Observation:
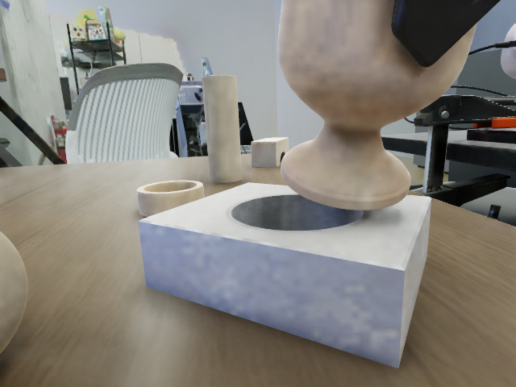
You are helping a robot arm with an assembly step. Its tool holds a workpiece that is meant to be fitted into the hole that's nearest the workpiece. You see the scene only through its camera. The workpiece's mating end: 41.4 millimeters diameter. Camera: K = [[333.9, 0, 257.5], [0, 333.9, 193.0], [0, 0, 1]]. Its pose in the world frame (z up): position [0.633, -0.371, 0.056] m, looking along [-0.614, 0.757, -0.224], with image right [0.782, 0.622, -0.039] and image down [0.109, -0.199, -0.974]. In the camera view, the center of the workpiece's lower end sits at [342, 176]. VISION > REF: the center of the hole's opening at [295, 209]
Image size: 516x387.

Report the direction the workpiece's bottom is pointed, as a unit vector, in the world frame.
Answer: [-0.25, 0.21, -0.94]

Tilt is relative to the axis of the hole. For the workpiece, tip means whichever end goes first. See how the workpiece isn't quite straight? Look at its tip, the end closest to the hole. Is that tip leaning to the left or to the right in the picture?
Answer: Left

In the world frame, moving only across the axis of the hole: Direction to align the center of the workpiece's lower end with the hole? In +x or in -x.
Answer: -x

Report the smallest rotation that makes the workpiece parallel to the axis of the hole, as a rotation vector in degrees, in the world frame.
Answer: [-12, -15, 0]

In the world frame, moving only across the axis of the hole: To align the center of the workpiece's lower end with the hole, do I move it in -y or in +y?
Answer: -y

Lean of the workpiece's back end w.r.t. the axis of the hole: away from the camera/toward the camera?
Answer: toward
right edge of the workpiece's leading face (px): [407, 182]
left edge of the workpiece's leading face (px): [280, 169]
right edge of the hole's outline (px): [362, 210]
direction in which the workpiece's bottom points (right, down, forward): [-0.03, 0.85, 0.52]
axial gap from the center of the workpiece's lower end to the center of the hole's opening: 11.3 mm
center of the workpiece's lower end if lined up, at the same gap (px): [295, 177]
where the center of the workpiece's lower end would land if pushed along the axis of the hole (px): [341, 208]
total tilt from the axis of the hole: 19 degrees
